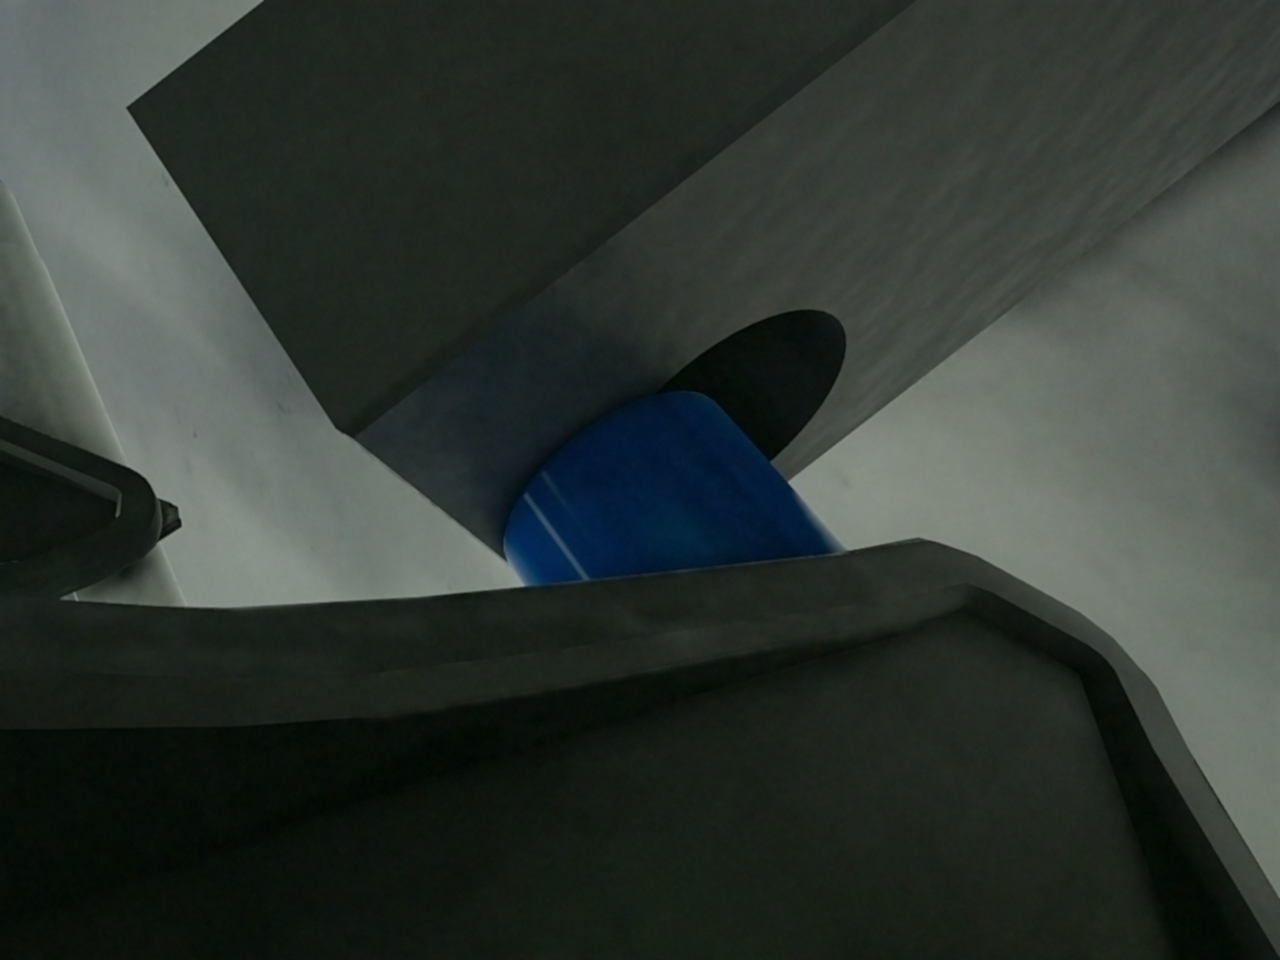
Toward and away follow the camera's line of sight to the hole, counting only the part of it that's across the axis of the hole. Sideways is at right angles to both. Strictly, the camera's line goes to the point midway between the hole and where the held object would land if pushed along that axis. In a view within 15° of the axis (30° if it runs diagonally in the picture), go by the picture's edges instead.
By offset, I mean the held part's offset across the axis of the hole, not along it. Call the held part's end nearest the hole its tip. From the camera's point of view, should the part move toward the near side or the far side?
Toward the far side.
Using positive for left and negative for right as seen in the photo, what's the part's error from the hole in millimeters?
+6.9 mm
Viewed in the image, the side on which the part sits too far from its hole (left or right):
Left
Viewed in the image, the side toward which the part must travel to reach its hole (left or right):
Right
